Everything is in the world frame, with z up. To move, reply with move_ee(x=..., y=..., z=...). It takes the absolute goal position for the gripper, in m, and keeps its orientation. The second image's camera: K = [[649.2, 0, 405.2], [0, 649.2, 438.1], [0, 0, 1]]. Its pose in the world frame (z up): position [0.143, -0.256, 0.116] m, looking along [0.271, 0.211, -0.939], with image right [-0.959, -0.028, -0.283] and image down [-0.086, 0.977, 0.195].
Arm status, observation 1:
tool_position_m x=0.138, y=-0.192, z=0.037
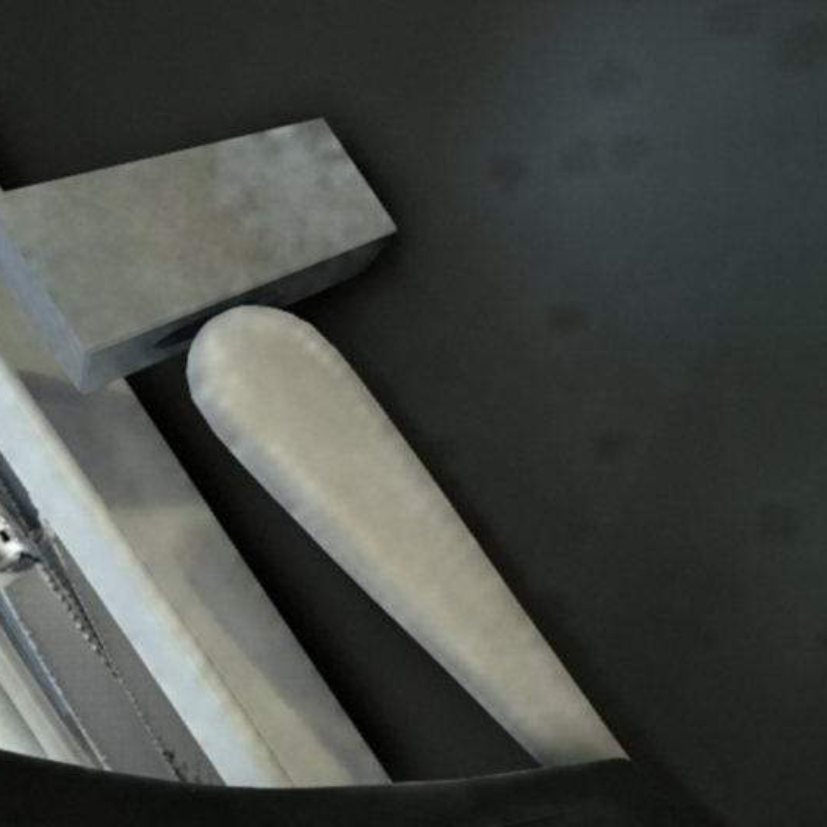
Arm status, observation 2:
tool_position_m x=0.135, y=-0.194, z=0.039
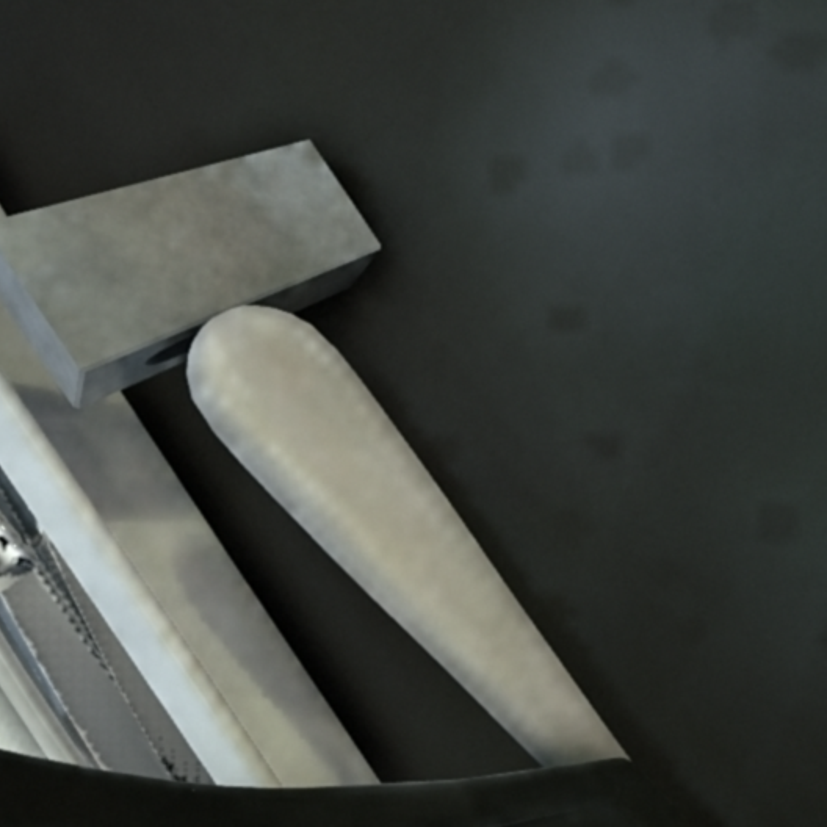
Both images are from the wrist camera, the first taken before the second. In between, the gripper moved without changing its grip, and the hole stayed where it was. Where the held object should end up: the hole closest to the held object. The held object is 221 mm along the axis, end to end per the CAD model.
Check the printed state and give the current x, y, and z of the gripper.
x=0.135, y=-0.194, z=0.039
